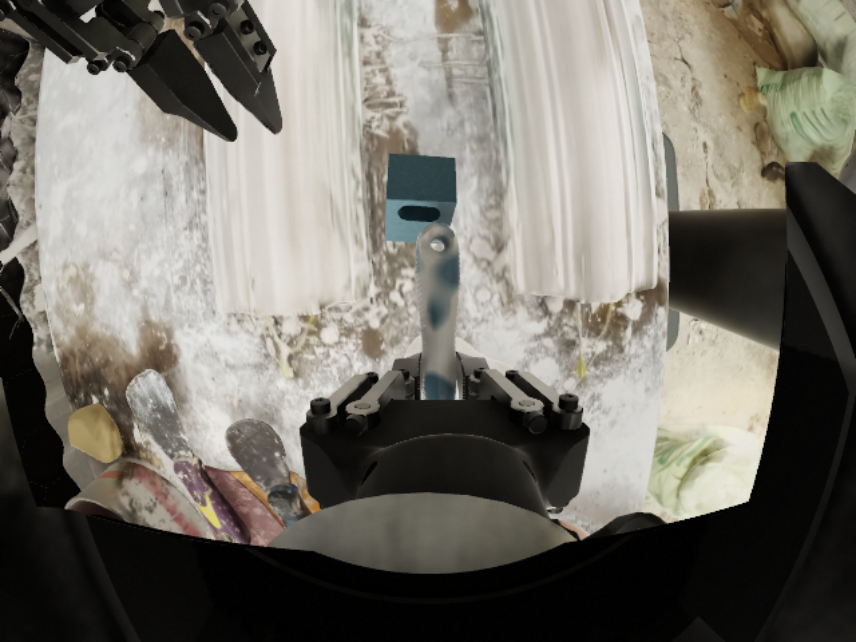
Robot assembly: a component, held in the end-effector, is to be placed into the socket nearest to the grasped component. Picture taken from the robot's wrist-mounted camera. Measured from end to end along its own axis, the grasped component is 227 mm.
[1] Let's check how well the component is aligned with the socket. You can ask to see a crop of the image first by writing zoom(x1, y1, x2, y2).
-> zoom(300, 150, 560, 410)
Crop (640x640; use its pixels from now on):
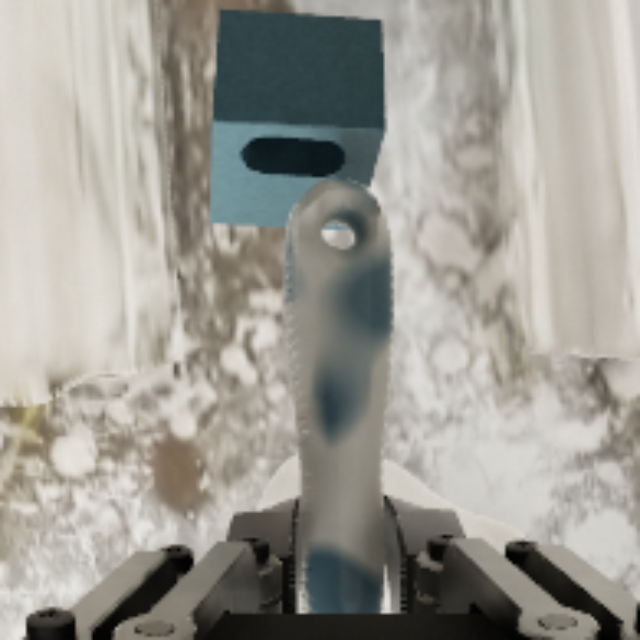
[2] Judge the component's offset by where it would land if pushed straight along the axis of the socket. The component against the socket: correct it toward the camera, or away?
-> away
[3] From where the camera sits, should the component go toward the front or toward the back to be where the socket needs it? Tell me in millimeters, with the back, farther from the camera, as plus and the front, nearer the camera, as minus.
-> +3 mm
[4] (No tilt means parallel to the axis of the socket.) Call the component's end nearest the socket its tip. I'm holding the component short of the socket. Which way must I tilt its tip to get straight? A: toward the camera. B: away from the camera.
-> B
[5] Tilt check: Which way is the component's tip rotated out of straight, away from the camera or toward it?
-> The tip is rotated 8° toward the camera.
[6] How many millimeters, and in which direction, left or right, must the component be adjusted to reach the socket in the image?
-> 11 mm, left
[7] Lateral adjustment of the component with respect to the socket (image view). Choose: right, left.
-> Left
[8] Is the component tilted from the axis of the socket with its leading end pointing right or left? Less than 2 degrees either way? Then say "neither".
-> neither
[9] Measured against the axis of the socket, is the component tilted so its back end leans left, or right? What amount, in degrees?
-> Right, 1 degree
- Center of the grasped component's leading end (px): (338, 182)
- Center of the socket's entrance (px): (293, 157)
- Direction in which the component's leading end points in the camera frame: [-0.02, -0.98, 0.20]
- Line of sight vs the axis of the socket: 56 degrees
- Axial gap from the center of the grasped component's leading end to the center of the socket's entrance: 9 mm
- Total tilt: 8 degrees
